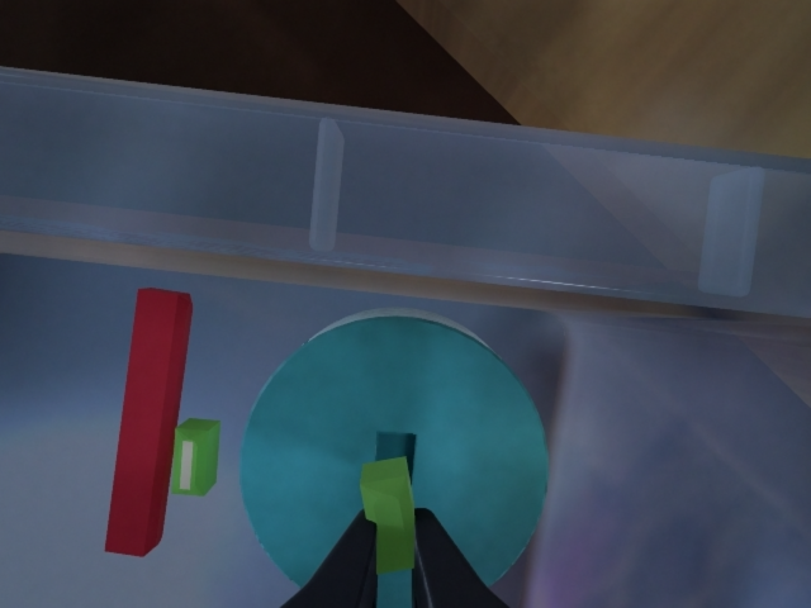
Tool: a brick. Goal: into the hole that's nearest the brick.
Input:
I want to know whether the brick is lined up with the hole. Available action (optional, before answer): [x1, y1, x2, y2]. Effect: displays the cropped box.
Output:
[270, 410, 460, 600]
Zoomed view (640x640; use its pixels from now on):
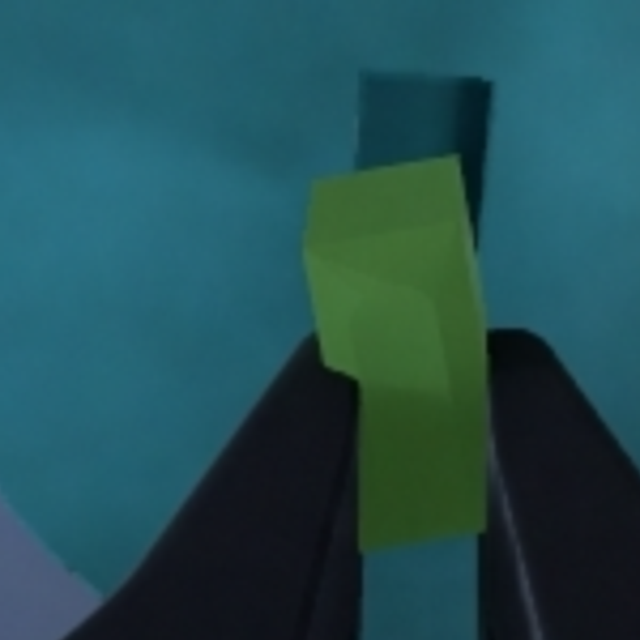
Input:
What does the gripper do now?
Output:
Turn the brick 15° clockwise, as seen from its back end. Then guide it straight in.
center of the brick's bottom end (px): (411, 308)
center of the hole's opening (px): (417, 204)
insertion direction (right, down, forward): [0.00, -0.06, 1.00]
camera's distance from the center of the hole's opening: 13.5 cm
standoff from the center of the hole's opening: 17.8 mm
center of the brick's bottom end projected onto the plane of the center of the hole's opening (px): (416, 199)
